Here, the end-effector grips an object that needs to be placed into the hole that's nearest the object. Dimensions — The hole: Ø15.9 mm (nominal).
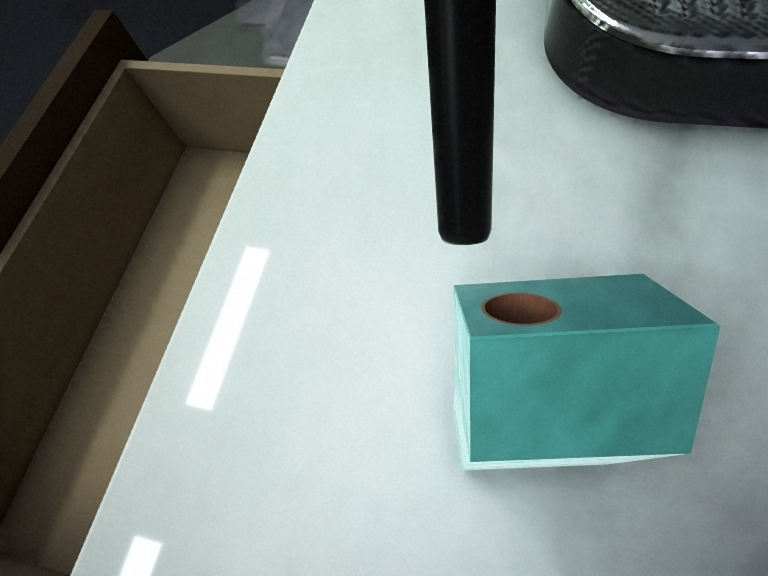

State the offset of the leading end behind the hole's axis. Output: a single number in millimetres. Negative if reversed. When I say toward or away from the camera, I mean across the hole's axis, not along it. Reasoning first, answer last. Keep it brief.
Leading end at [464, 243], hole at [520, 307]
Gap along the axis ≈ 16.8 mm
Pushed straight in, it lands at [465, 315]
Its miss has a component of 8.9 px toward the viewer
Scale that way ≈ 1.9 px/mm
Offset = 8.9 / 1.9 = 4.7 mm
Answer: -4.7
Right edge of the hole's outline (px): [557, 308]
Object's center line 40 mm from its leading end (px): [459, 27]
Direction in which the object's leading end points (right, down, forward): [0.09, 0.93, 0.36]
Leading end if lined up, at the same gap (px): [523, 236]
